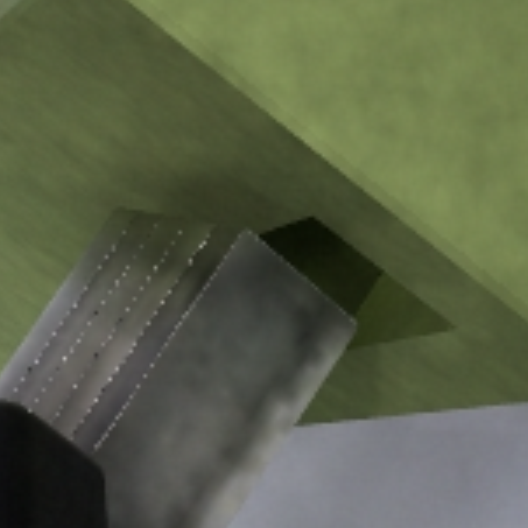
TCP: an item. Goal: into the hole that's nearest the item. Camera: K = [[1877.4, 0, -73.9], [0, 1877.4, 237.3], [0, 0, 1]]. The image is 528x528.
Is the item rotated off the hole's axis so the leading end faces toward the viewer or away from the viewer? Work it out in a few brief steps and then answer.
Leading end at (235, 259)
10 mm back along its center line: (144, 393)
If it were straight, that would be at (146, 390)
The difference has a component of 3.9 px away from the viewer
At about 4.28 px/mm, that's 3.9 / 4.28 = 0.9 mm
Its back end leans asin(0.9 / 10) = 5° that way, so its leading end points toward the viewer
Final answer: Toward
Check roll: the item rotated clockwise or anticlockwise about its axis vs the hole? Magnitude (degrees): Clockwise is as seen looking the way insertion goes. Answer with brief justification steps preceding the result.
Across its leading end, its midline runs from (180, 211) to (287, 305)
Matched to the hole, that would run from (172, 211) to (297, 306)
So it's rolled about 15° clockwise
Final answer: 15 degrees clockwise
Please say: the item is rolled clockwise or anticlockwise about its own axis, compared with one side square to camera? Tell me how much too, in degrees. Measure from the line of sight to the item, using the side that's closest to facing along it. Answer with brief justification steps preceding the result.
Across its leading end, its midline runs from (180, 211) to (287, 305)
Square to the camera, that would run from (167, 214) to (303, 303)
So it's rolled about 30° clockwise
Final answer: 30 degrees clockwise
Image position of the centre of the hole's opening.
(323, 288)
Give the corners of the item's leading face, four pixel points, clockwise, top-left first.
(118, 202), (252, 221), (363, 320), (220, 291)
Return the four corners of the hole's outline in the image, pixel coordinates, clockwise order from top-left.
(203, 253), (315, 214), (458, 329), (329, 352)
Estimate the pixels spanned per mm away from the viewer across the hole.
5.7
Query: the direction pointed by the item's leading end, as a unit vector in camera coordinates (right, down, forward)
[0.57, -0.80, 0.17]
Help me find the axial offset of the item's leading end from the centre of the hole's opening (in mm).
1.6
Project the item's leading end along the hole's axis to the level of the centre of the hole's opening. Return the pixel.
(248, 238)
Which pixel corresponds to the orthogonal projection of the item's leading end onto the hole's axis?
(309, 309)
